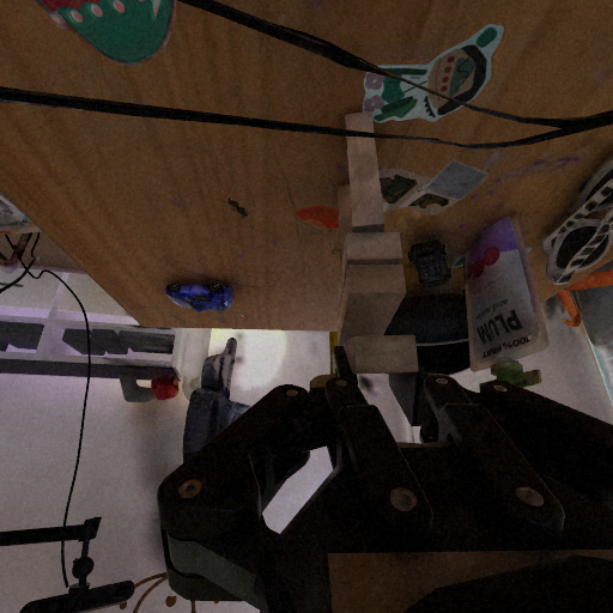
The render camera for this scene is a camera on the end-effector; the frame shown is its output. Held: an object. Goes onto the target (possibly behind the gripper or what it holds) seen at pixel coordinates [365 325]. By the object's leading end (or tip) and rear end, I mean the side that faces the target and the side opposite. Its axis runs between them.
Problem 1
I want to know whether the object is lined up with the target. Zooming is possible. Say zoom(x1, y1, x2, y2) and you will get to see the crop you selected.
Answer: zoom(310, 270, 460, 420)
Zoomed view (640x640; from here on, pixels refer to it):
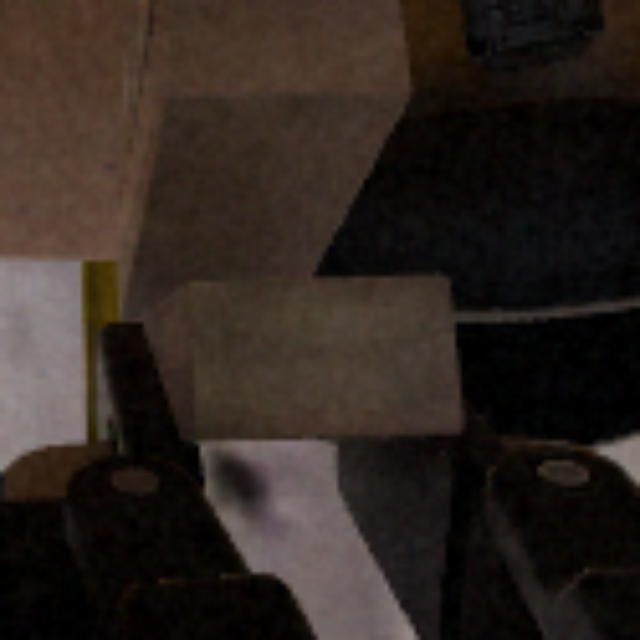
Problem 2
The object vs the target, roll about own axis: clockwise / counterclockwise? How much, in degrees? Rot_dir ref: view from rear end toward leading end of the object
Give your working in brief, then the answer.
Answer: Across its leading end, its midline runs from [138, 316] to [346, 309]
Matched to the target, that would run from [137, 316] to [347, 309]
So it's rolled about 1° clockwise
Answer: Clockwise, 1°
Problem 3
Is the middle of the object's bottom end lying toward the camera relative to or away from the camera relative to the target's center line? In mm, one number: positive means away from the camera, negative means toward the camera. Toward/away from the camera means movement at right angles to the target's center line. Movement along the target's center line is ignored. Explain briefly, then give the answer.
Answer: Leading end at [242, 312], target at [237, 234]
Gap along the axis ≈ 12.2 mm
Pushed straight on, it lands at [235, 217]
Its miss has a component of 17.9 px toward the camera
Scale that way ≈ 3.0 px/mm
Offset = 17.9 / 3.0 = 6.0 mm
Answer: -6.0
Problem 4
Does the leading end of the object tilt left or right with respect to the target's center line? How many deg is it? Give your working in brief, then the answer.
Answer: Leading end at [242, 312]
10 mm back along its center line: [248, 399]
If it were straight, that would be at [248, 396]
The difference has a component of 0.9 px left
At about 8.79 px/mm, that's 0.9 / 8.79 = 0.1 mm
Its rear end leans asin(0.1 / 10) = 1° that way, so its leading end points right
Answer: Right, 1°
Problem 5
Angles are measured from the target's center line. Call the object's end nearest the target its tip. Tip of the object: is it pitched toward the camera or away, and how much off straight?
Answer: Toward, 14°
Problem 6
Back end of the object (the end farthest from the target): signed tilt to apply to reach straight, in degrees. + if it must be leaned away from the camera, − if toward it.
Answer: -14°
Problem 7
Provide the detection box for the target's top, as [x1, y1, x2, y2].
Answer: [115, 94, 419, 329]
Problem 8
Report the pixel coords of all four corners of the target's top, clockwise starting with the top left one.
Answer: [164, 95], [419, 94], [287, 329], [115, 329]
